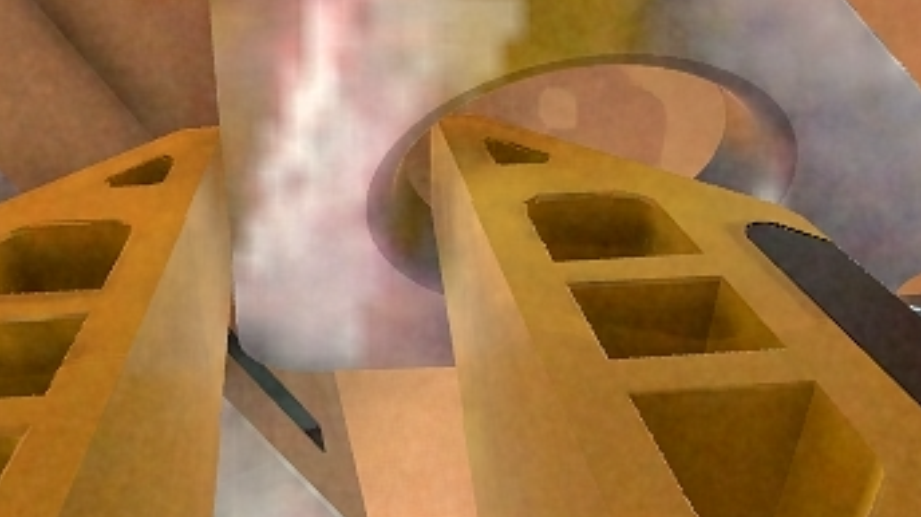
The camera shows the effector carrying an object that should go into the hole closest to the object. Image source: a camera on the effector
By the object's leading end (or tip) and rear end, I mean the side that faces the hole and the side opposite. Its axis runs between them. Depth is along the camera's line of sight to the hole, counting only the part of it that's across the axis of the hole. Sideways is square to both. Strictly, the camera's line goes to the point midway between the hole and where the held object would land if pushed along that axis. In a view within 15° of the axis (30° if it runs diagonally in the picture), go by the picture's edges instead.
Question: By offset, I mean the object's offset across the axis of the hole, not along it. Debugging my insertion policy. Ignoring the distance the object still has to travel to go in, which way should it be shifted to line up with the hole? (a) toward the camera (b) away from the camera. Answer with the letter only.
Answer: b

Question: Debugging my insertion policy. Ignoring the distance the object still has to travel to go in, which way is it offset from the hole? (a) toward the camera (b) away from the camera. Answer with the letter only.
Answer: a

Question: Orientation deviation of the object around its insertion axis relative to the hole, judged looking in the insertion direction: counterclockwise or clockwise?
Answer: counterclockwise

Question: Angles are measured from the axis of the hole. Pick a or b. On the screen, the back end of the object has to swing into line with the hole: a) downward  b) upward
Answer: b

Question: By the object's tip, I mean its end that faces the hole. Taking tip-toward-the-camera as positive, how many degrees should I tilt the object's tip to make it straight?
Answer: 24 degrees
